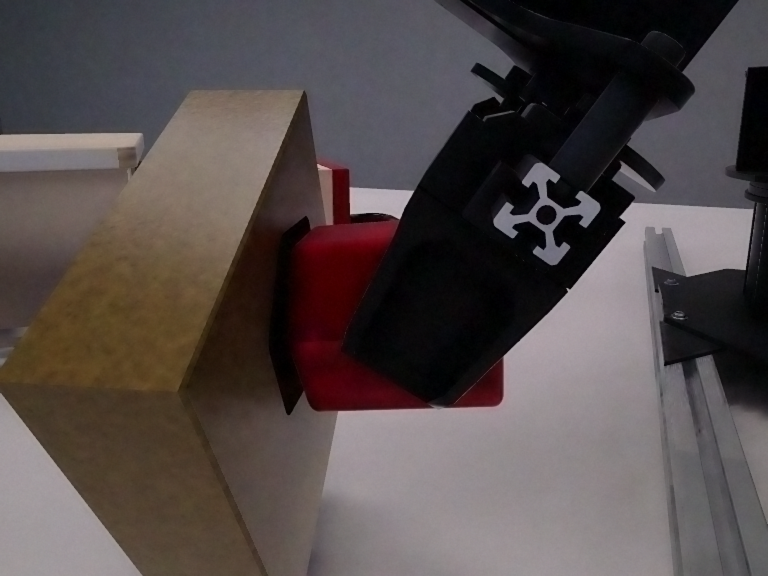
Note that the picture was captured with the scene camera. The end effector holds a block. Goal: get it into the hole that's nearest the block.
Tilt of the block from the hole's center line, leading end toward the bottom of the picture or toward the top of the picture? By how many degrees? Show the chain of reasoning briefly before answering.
Leading end at (310, 316)
10 mm back along its center line: (353, 314)
If it were straight, that would be at (353, 318)
The difference has a component of 3.9 px toward the top of the picture
At about 4.4 px/mm, that's 3.9 / 4.4 = 0.9 mm
Its rear end leans asin(0.9 / 10) = 5° that way, so its leading end points toward the bottom of the picture
Final answer: 5° down
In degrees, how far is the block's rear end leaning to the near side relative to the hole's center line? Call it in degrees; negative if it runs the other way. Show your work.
If it were straight, the block would be seen about 77° from end-on
It's seen about 76° from end-on
Its rear end leans 77 - 76 = 1° to the near side, so its leading end points to the far side
Final answer: 1
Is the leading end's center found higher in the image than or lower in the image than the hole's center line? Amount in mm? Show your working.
Leading end at (310, 316), hole at (298, 312)
Gap along the axis ≈ 2.9 mm
Pushed straight in, it lands at (297, 316)
Its miss has a component of 3.5 px toward the bottom of the picture
Scale that way ≈ 4.35 px/mm
Offset = 3.5 / 4.35 = 0.8 mm
Final answer: 0.8 mm lower
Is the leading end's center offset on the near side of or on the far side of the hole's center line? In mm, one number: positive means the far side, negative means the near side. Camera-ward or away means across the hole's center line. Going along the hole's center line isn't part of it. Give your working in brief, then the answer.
Leading end at (310, 316), hole at (298, 312)
Gap along the axis ≈ 2.9 mm
Pushed straight in, it lands at (297, 316)
Its miss has a component of 0.4 px to the near side
Scale that way ≈ 1.09 px/mm
Offset = 0.4 / 1.09 = 0.4 mm
Final answer: -0.4
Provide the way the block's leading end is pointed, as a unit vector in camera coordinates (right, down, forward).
[-0.99, 0.05, 0.13]
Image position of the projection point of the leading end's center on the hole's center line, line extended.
(310, 313)
